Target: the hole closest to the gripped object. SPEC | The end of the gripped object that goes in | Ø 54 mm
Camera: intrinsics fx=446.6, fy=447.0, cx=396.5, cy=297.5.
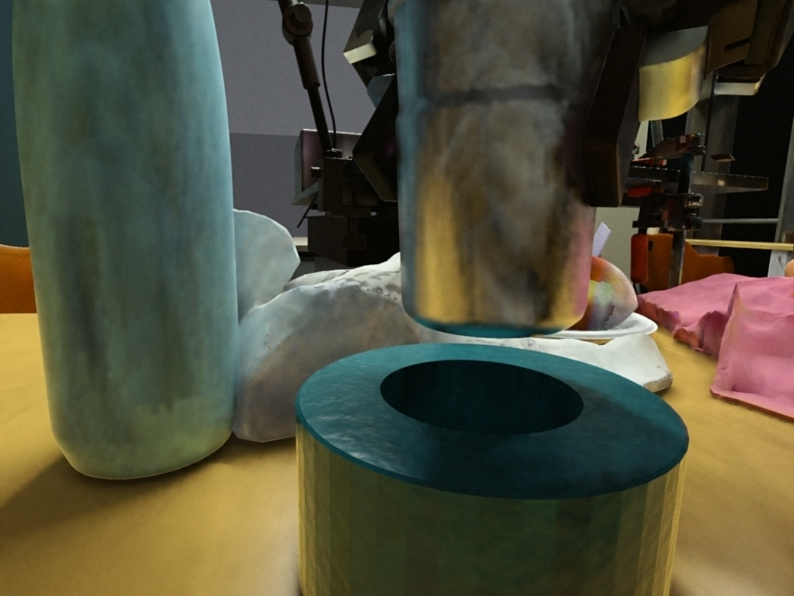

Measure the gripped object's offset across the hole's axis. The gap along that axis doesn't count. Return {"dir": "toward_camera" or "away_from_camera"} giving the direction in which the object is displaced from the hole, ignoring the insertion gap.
{"dir": "away_from_camera"}
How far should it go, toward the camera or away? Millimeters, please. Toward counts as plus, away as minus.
+13.8 mm
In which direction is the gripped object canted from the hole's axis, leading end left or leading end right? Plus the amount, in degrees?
right, 1.3 degrees
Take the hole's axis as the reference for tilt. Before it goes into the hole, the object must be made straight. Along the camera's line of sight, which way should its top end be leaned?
Away from the camera
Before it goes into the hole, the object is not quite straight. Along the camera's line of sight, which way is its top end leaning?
Toward the camera
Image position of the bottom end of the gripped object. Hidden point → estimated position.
[490, 316]
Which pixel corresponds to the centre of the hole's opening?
[477, 389]
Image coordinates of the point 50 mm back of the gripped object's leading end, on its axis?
[495, 141]
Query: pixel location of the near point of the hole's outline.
[474, 433]
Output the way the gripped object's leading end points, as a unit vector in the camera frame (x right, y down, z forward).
[0.02, 0.97, 0.22]
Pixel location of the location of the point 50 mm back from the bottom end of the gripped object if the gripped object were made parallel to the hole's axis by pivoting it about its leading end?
[499, 143]
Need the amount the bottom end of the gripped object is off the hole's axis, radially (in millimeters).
14.0 mm
